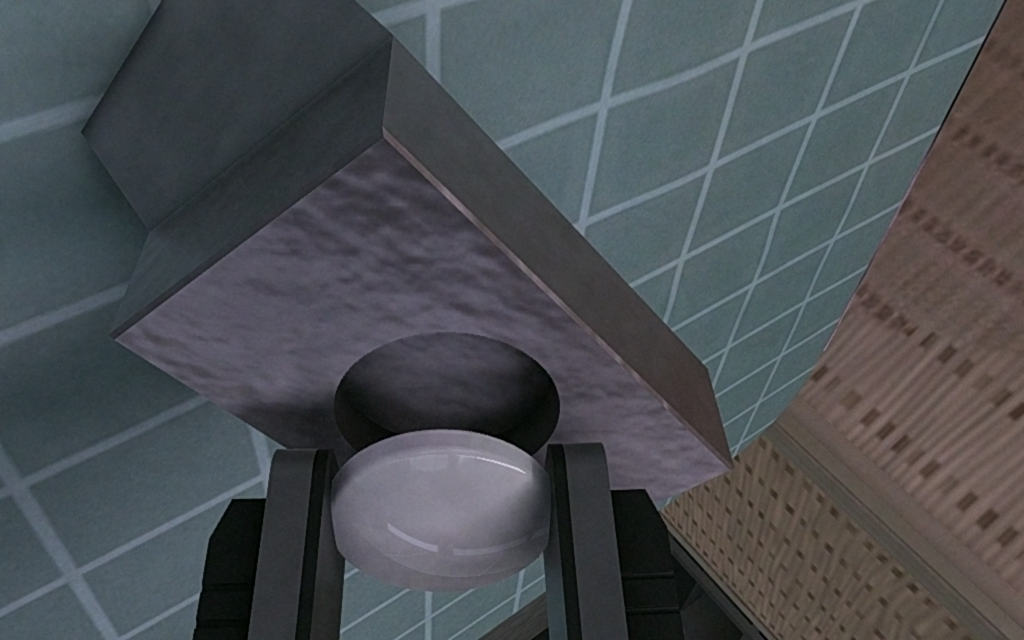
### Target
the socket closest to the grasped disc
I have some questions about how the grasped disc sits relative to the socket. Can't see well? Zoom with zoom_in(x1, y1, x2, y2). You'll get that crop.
zoom_in(200, 120, 650, 570)
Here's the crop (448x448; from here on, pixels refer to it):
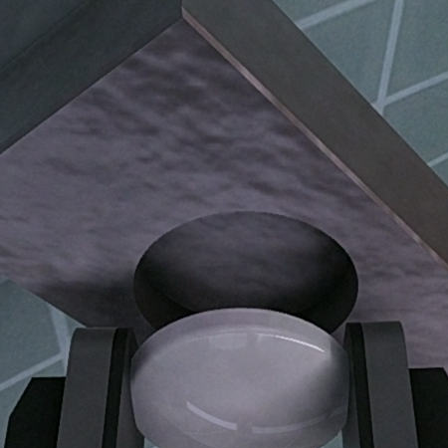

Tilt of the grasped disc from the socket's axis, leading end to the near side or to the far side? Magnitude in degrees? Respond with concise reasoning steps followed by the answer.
If it were straight, the grasped disc would be seen about 53° from end-on
It's seen about 50° from end-on
Its back end leans 53 - 50 = 3° to the near side, so its leading end points to the far side
Answer: 3° to the far side

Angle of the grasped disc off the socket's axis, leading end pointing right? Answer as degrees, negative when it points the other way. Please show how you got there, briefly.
Leading end at [242, 355]
10 mm back along its center line: [241, 417]
If it were straight, that would be at [241, 420]
The difference has a component of 0.0 px right
At about 7.96 px/mm, that's 0.0 / 7.96 = 0.0 mm
Its back end leans asin(0.0 / 10) = 0° that way
Answer: 0

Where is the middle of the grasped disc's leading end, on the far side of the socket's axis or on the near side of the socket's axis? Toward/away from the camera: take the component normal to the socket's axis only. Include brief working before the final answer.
Leading end at [242, 355], socket at [246, 291]
Gap along the axis ≈ 6.3 mm
Pushed straight in, it lands at [242, 318]
Its miss has a component of 27.3 px to the far side
Scale that way ≈ 4.71 px/mm
Offset = 27.3 / 4.71 = 5.8 mm
Answer: Far side
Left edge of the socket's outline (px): [133, 290]
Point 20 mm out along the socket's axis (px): [244, 419]
